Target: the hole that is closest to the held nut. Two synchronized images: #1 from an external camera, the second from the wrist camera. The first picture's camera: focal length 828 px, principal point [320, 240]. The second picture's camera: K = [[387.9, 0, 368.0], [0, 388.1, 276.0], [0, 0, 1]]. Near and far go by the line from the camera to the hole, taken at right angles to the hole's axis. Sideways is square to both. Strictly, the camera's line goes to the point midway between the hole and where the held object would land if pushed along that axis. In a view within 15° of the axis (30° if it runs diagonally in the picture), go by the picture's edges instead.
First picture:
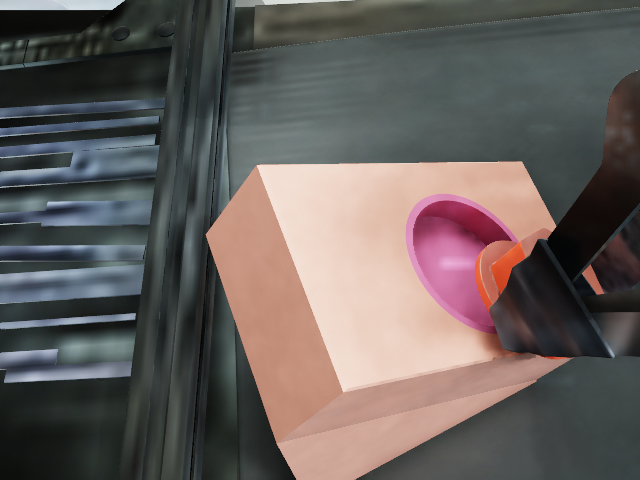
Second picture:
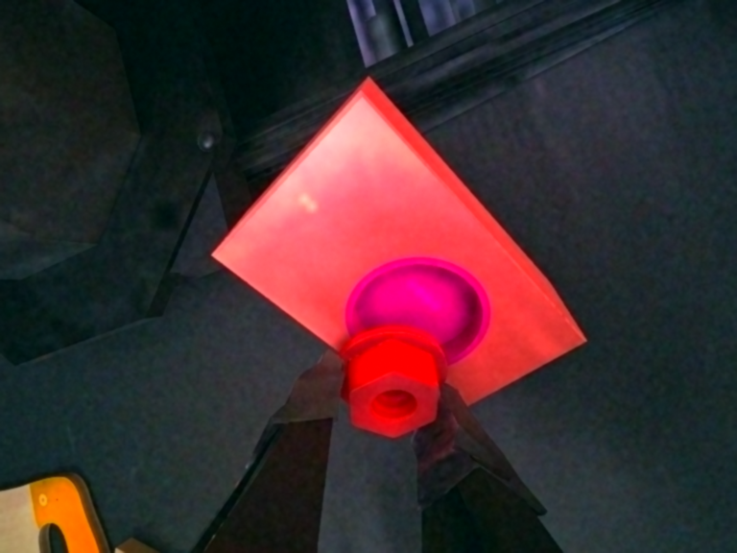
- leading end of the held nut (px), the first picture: [527, 301]
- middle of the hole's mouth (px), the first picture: [473, 261]
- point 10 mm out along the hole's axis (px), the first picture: [497, 241]
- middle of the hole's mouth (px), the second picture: [416, 320]
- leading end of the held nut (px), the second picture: [389, 370]
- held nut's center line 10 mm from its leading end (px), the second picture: [392, 396]
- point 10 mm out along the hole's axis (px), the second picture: [418, 342]
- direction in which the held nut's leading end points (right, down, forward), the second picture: [-0.05, -0.52, 0.85]
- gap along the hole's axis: 6.1 mm
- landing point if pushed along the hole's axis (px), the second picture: [389, 355]
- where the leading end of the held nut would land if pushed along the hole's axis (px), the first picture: [511, 311]

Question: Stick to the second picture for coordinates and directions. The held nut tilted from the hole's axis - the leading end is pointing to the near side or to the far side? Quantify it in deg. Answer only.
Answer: 0°

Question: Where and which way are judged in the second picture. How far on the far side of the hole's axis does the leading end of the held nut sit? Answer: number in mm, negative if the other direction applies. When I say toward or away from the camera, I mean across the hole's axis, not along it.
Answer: 14.1

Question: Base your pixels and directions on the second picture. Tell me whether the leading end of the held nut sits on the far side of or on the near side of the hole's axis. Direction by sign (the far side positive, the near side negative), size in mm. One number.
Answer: 14.1

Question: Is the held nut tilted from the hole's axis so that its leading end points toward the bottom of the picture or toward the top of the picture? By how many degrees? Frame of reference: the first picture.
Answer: 3° down

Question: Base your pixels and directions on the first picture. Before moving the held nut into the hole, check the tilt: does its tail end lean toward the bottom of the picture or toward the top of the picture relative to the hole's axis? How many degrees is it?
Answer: 3° up
